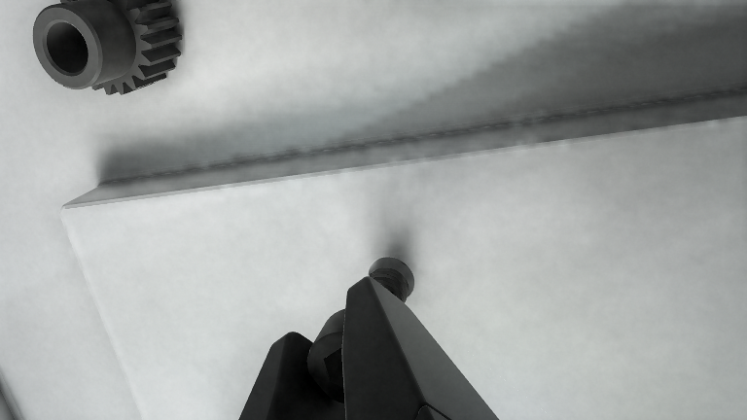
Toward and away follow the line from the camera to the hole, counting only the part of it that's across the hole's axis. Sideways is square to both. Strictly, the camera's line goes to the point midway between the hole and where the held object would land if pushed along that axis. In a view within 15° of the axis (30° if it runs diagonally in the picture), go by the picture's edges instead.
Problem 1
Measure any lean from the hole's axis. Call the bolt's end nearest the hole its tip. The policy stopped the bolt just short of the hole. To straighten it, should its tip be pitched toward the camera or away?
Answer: Its tip should be pitched toward the camera.

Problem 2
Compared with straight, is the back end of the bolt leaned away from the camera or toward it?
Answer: Toward the camera

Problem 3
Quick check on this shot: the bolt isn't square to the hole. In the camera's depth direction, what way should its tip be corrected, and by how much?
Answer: Toward the camera, 6°

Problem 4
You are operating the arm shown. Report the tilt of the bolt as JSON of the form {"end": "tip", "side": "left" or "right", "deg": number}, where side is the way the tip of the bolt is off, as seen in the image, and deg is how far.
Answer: {"end": "tip", "side": "left", "deg": 4}
